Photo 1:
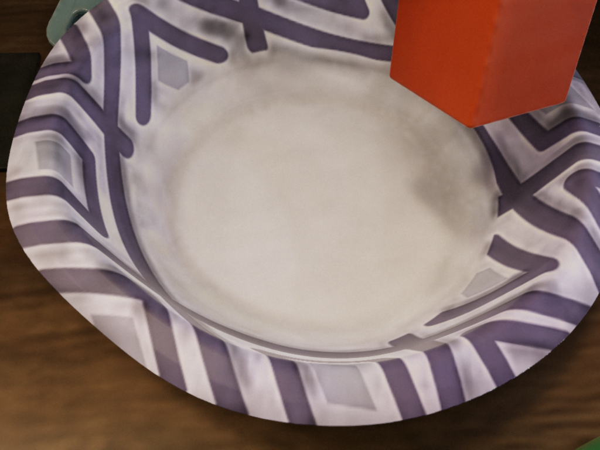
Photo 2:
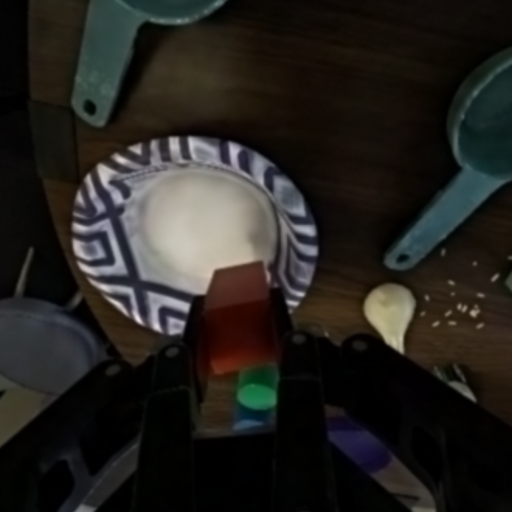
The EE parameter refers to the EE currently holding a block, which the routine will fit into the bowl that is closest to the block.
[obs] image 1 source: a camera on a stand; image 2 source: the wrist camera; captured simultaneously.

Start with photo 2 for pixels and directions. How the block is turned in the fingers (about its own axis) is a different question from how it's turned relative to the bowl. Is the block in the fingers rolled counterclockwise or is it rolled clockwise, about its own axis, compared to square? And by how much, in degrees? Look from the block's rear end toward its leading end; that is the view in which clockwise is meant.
7° counterclockwise
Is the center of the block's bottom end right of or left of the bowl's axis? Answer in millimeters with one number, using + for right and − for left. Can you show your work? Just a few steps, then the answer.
Leading end at (243, 288), bowl at (192, 258)
Gap along the axis ≈ 12.8 mm
Pushed straight in, it lands at (245, 274)
Its miss has a component of 55.1 px right
Scale that way ≈ 1.62 px/mm
Offset = 55.1 / 1.62 = 34.0 mm
Answer: +34.0
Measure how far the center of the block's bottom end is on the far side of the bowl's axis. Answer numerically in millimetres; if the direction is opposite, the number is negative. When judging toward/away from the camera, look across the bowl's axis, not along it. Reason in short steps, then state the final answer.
Photo 2: leading end at (243, 288), bowl at (192, 258)
Photo 1: leading end at (474, 90), bowl at (325, 117)
Let g be the gap along the axis, d the offset away from photo 2's camera, and s the offset to the right in photo 2
s ≈ 34.0 mm
In photo 2 it looks 6.2 mm out along the axis: 0.61 g + 0.78 d - 0.1 s = 6.2
In photo 1 it looks 10.8 mm out along the axis: 0.68 g - 0.72 d + 0.11 s = 10.8
Solving: g = 12.8 mm, d = 2.3 mm
Answer: +2.3
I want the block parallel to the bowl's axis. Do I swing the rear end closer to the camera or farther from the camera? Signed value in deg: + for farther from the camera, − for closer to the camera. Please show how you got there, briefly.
Leading end at (243, 288)
50 mm back along its center line: (241, 327)
If it were straight, that would be at (233, 357)
The difference has a component of 26.0 px closer to the camera
At about 1.52 px/mm, that's 26.0 / 1.52 = 17.1 mm
Its rear end leans asin(17.1 / 50) = 20° that way, so its leading end points farther from the camera
Answer: +20
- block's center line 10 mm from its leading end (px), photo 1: (483, 50)
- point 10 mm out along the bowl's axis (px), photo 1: (329, 88)
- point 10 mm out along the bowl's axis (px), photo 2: (189, 268)
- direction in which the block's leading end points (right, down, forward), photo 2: [0.01, -0.19, 0.98]
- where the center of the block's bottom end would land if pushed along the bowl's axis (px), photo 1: (459, 127)
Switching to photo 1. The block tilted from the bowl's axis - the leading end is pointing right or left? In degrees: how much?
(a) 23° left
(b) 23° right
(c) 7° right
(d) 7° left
c
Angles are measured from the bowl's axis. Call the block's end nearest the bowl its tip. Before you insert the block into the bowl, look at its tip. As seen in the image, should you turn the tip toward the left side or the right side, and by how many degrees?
The left side, 7 degrees
